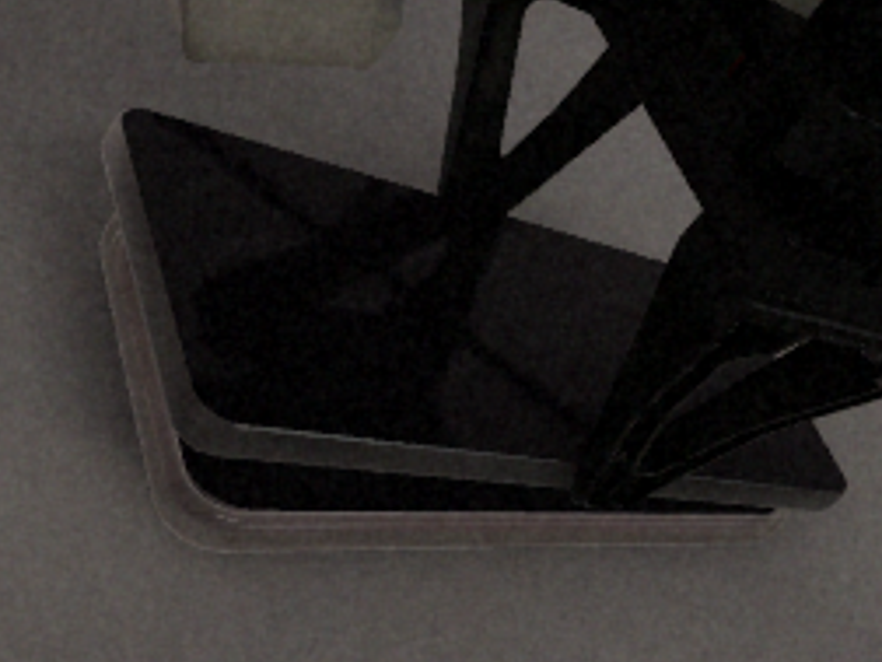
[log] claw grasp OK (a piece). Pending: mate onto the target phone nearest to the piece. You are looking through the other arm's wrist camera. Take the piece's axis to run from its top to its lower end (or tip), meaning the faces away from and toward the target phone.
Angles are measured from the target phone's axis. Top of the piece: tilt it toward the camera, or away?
Toward
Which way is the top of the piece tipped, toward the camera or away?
away
